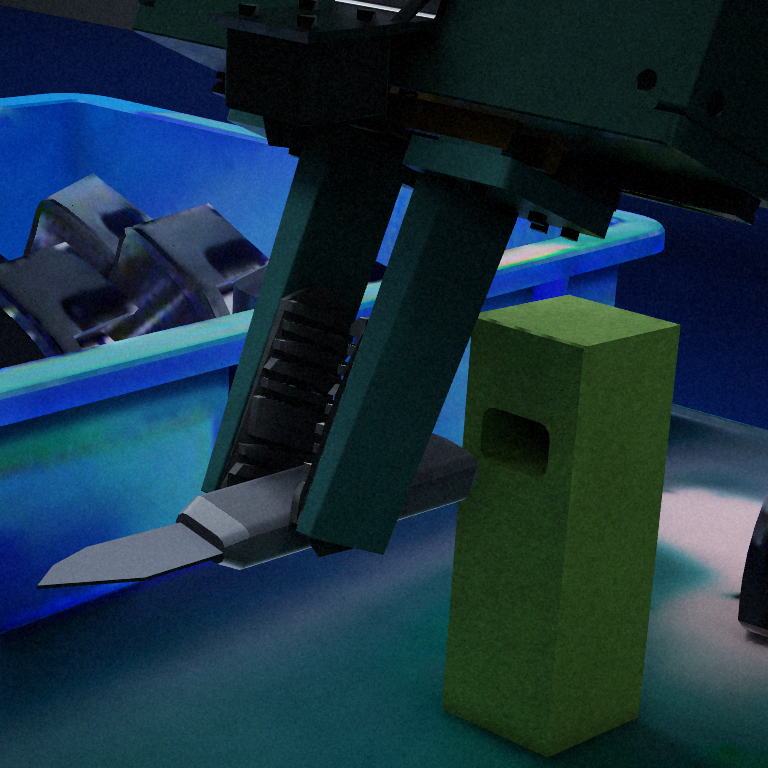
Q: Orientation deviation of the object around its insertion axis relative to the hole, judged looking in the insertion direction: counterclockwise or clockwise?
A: clockwise
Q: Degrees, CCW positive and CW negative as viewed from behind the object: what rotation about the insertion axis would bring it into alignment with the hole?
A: 11°
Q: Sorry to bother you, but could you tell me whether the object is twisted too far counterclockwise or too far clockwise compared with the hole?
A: Clockwise
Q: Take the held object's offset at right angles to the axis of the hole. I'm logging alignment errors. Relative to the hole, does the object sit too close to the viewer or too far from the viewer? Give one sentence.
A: It sits too far from the viewer.
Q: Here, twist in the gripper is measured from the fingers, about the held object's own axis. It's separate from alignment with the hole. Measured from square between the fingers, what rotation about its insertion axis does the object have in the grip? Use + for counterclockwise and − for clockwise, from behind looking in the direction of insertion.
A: -10°
